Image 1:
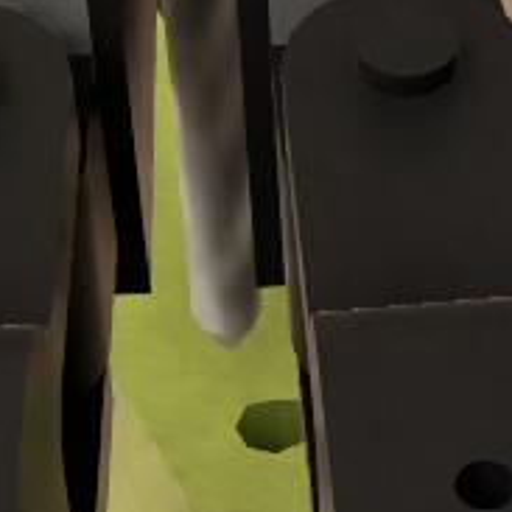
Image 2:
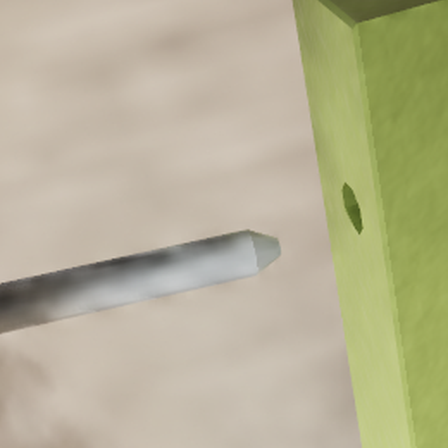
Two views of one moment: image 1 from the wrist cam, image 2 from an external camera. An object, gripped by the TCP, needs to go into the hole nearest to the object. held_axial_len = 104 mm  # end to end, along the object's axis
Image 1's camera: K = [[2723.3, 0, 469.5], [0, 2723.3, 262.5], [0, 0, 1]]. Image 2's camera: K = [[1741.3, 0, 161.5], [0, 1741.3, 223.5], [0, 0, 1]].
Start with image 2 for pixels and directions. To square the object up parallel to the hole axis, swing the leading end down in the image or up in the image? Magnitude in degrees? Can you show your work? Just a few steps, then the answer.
Leading end at (279, 246)
30 mm back along its center line: (11, 306)
If it were straight, that would be at (17, 324)
The difference has a component of 18.7 px up in the image
At about 9.28 px/mm, that's 18.7 / 9.28 = 2.0 mm
Its back end leans asin(2.0 / 30) = 4° that way, so its leading end points down in the image
Answer: up, 4°

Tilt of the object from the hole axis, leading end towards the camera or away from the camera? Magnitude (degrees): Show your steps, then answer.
If it were straight, the object would be seen about 77° from end-on
It's seen about 81° from end-on
Its back end leans 81 - 77 = 4° away from the camera, so its leading end points towards the camera
Answer: towards, 4°

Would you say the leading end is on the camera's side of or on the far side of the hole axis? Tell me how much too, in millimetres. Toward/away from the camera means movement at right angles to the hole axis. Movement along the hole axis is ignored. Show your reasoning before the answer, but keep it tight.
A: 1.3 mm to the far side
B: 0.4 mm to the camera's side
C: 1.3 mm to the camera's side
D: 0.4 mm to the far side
Image 2: leading end at (279, 246), hole at (352, 208)
Image 1: leading end at (229, 340), hole at (275, 423)
Let g be the gap along the axis, d the offset away from image 2's camera, and s the offset downward in image 2
s ≈ 1.7 mm
In image 2 it looks 8.9 mm out along the axis: 0.96 g + 0.26 d = 8.9
In image 1 it looks -2.1 mm across the axis (right is positive): 0.72 d - 0.7 s = -2.1
Solving: g = 9.6 mm, d = -1.3 mm
Answer: C

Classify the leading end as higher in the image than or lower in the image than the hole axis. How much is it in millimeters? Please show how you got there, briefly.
Leading end at (279, 246), hole at (352, 208)
Gap along the axis ≈ 9.5 mm
Pushed straight in, it lands at (359, 222)
Its miss has a component of 15.5 px down in the image
Scale that way ≈ 8.99 px/mm
Offset = 15.5 / 8.99 = 1.7 mm
Answer: lower, 1.7 mm
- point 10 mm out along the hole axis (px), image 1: (257, 333)
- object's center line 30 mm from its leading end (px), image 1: (205, 26)
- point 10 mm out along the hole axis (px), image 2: (268, 233)
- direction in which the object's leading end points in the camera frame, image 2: [0.97, -0.21, 0.10]
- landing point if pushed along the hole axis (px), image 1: (247, 425)

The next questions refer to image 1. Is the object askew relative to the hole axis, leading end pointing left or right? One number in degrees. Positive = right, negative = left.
-5

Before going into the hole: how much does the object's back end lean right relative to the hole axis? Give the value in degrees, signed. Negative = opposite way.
5

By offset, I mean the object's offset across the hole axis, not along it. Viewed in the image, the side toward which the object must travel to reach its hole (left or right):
Right

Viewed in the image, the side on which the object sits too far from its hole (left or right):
Left
